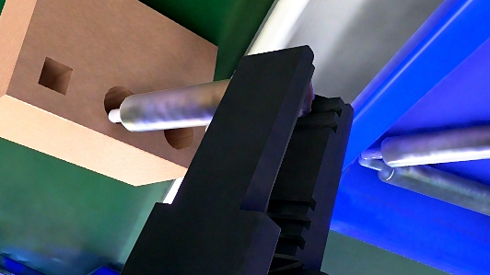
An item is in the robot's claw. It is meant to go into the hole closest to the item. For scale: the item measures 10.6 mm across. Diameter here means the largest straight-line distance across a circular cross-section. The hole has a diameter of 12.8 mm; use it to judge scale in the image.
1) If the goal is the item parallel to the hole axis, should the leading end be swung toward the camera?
No
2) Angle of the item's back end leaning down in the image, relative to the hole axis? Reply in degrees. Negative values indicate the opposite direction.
+9
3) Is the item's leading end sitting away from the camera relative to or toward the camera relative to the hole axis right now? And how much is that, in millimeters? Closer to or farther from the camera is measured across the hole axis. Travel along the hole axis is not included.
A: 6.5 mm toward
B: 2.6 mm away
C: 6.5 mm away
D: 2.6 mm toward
A
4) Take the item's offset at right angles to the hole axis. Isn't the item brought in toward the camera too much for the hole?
Yes
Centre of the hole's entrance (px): (121, 105)
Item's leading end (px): (111, 116)
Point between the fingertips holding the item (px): (298, 86)
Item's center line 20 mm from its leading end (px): (157, 110)
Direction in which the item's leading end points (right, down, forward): [-0.69, 0.11, 0.71]
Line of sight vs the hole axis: 36 deg
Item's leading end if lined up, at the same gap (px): (125, 104)
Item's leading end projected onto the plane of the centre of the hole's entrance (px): (107, 117)
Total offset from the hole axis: 6.8 mm
